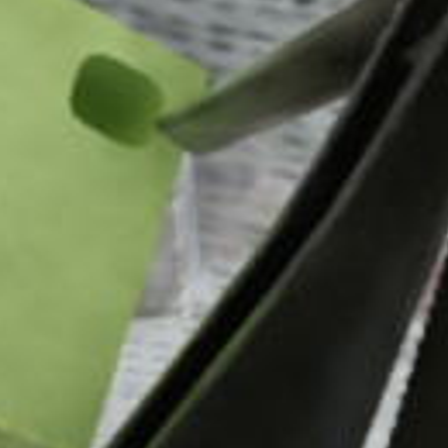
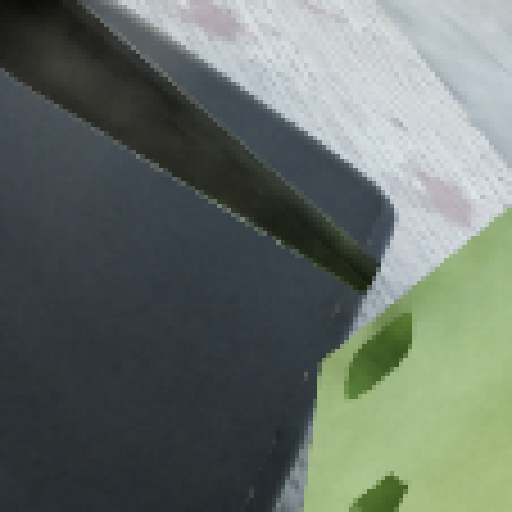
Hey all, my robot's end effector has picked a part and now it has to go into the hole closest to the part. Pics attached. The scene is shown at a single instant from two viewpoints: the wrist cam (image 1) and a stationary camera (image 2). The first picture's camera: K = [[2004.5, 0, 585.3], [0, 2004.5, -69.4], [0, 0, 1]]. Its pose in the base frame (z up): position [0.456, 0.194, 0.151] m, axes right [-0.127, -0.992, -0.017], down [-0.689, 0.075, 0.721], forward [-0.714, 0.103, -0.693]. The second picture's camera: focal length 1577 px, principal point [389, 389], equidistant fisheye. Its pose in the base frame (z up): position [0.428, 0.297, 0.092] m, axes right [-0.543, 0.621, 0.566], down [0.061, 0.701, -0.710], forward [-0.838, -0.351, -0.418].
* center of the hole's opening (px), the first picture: [117, 100]
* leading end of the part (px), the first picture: [180, 138]
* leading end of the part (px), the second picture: [371, 278]
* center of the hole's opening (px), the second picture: [379, 355]
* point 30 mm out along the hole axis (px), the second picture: [89, 81]
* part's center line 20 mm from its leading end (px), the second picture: [163, 125]
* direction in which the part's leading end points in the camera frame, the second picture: [0.80, 0.58, 0.14]
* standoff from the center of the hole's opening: 3 mm
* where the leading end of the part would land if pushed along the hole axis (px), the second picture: [402, 308]
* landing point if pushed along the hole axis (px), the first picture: [158, 148]

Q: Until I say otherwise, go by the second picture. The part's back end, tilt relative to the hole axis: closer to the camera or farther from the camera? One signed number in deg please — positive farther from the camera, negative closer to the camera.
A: 12

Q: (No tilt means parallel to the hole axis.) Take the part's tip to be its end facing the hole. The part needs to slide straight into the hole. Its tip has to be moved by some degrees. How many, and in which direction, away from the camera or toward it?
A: 12 degrees, away from the camera.

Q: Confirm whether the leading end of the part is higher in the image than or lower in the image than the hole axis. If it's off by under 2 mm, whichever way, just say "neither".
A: higher

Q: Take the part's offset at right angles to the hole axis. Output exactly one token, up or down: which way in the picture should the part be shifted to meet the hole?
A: down

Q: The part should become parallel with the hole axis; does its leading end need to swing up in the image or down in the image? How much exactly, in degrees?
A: 7° down

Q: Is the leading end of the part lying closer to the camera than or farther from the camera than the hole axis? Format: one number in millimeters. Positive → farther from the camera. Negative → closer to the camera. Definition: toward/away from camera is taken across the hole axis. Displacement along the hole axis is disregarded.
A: 4

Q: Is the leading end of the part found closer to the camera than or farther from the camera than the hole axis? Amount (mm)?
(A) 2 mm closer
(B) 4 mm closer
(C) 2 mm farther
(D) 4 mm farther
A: D
